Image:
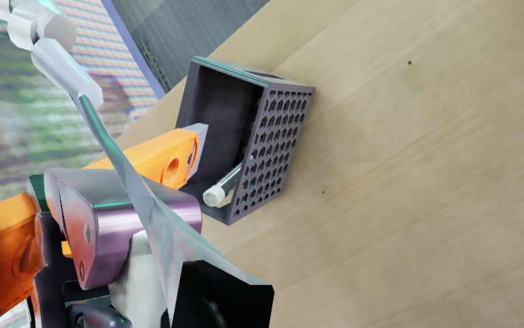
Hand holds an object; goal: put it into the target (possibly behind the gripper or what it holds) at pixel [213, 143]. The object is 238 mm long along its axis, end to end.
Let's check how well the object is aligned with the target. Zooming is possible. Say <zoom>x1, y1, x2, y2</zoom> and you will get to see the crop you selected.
<zoom>40, 30, 290, 280</zoom>
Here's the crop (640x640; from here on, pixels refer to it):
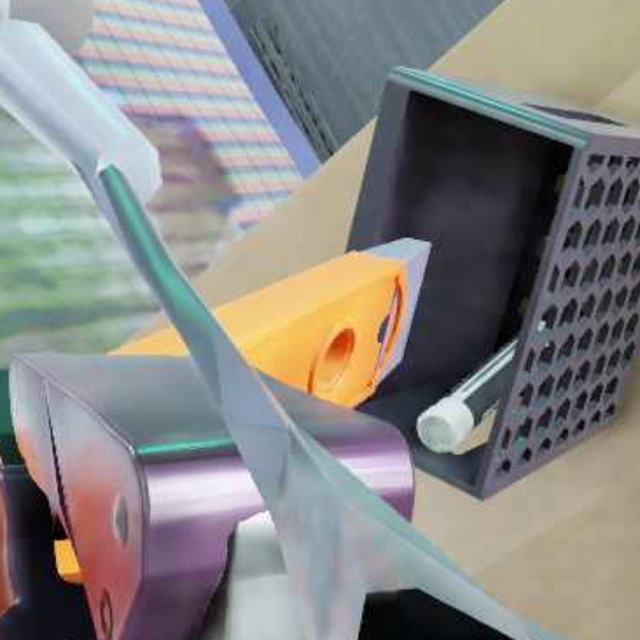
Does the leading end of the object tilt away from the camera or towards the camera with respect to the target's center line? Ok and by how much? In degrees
8 degrees away
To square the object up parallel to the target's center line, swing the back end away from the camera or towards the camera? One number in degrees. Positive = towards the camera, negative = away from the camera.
-8
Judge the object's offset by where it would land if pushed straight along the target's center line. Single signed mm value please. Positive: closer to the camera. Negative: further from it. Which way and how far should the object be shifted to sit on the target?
-2.8
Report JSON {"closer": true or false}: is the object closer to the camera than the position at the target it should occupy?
{"closer": true}
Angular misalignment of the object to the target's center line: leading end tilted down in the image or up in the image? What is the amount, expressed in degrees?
9 degrees up
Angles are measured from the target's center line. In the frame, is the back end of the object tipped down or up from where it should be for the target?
down
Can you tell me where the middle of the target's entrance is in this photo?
(442, 291)
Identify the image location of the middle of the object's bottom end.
(403, 299)
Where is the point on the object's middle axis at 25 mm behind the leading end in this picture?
(371, 319)
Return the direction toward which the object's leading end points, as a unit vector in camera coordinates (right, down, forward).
[0.24, -0.27, 0.93]
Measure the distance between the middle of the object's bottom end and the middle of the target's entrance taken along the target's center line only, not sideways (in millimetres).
29.3
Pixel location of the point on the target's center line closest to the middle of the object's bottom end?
(396, 300)
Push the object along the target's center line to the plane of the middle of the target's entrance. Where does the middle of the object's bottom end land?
(449, 291)
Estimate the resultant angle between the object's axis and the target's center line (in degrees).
12
